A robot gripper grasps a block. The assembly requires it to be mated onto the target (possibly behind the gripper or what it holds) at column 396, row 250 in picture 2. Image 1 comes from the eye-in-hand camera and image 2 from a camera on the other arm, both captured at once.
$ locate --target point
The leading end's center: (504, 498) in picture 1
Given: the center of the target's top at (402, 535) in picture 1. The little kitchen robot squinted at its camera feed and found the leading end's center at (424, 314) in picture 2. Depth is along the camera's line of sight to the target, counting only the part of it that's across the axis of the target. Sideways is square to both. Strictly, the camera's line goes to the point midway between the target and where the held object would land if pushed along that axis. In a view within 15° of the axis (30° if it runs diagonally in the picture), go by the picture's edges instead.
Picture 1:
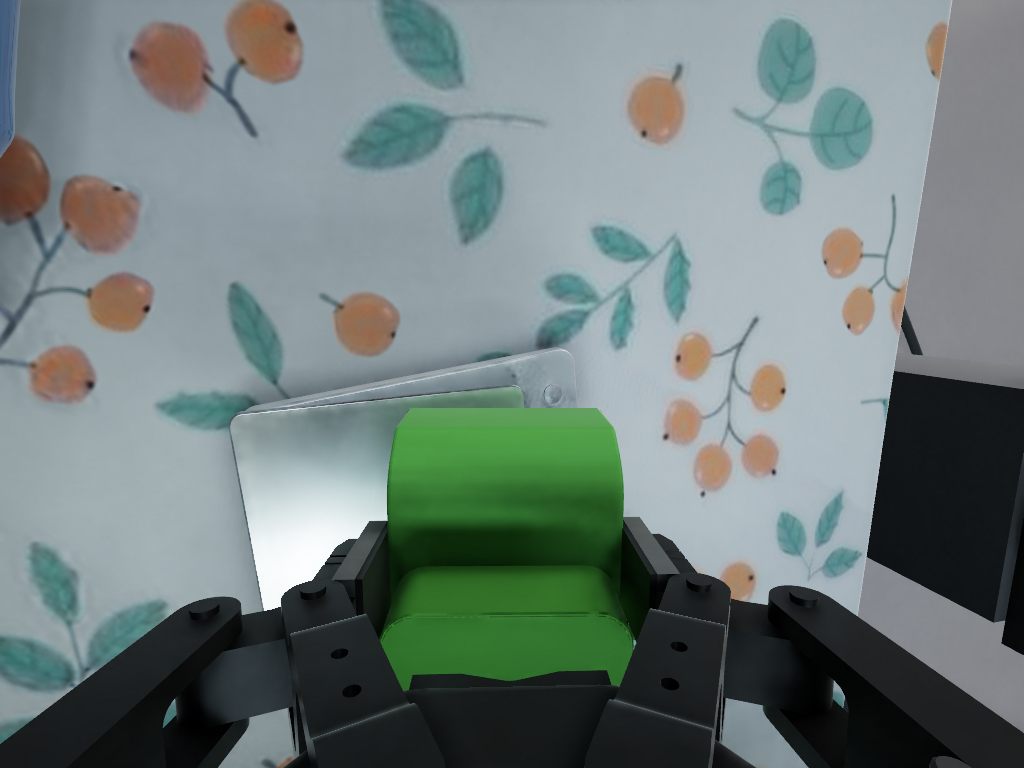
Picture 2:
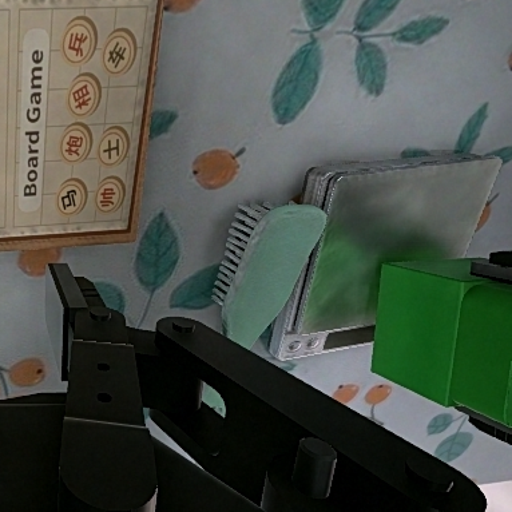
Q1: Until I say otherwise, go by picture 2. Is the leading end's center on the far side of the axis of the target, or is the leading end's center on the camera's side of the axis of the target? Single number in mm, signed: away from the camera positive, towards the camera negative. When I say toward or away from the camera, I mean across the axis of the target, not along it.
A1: 28
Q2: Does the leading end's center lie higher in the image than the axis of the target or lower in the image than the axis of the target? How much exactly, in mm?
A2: 23 mm lower
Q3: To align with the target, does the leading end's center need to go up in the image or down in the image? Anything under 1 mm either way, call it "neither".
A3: Up
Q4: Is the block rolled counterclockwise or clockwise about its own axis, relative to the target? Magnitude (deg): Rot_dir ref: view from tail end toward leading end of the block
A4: 5° clockwise
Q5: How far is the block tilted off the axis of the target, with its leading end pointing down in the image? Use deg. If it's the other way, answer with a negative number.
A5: 13
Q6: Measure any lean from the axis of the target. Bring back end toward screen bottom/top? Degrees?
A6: Toward screen bottom, 13°
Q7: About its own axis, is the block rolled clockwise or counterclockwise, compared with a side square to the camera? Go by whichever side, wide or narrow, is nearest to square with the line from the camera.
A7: Counterclockwise
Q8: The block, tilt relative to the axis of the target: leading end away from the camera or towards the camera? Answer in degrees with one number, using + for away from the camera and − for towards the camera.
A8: 7
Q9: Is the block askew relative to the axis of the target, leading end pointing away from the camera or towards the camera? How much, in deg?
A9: 7° away
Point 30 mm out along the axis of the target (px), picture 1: (410, 579)
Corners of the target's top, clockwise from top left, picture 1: (224, 414), (524, 376), (543, 631), (276, 699)
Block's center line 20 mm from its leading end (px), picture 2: (465, 327)
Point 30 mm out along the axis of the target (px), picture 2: (454, 277)
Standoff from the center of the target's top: 15 mm
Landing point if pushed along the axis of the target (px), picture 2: (399, 300)
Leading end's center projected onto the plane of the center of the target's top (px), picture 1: (494, 484)
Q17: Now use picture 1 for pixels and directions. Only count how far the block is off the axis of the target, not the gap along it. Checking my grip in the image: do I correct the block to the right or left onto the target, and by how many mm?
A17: Left, 36 mm
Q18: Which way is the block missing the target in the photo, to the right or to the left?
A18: It's missing it to the right.
